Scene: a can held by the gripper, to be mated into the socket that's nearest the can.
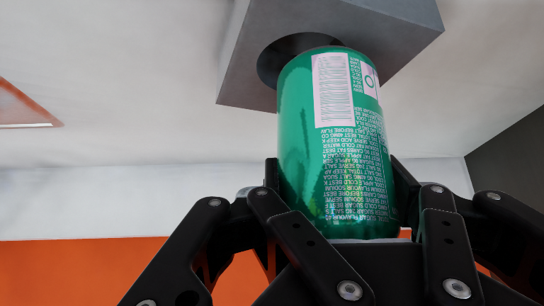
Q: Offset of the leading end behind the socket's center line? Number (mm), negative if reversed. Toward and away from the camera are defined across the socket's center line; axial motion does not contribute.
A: -3.8

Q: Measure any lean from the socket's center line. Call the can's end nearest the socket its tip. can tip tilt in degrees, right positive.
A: 2

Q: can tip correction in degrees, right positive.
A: -2

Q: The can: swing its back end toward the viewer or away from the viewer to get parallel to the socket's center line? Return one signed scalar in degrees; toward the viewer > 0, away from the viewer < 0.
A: 0
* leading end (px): (325, 72)
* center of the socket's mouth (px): (302, 67)
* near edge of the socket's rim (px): (297, 32)
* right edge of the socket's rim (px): (350, 60)
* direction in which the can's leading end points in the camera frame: [0.01, -0.92, 0.38]
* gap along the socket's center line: 9.4 mm
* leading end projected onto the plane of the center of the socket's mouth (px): (323, 60)
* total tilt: 2 deg
